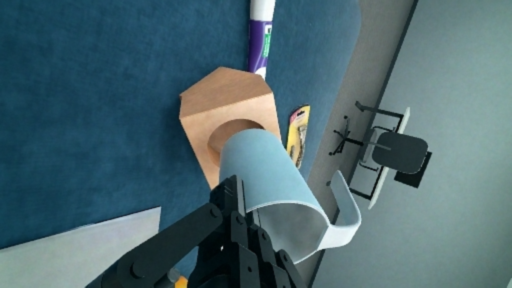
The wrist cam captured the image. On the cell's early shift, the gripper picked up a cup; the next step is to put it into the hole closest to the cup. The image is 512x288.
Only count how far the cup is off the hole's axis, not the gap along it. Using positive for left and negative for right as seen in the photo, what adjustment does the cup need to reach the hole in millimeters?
+10.7 mm

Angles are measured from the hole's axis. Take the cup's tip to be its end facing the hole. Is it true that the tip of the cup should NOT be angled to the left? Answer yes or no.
no

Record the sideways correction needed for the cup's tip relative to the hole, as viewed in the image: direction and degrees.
Left, 2°
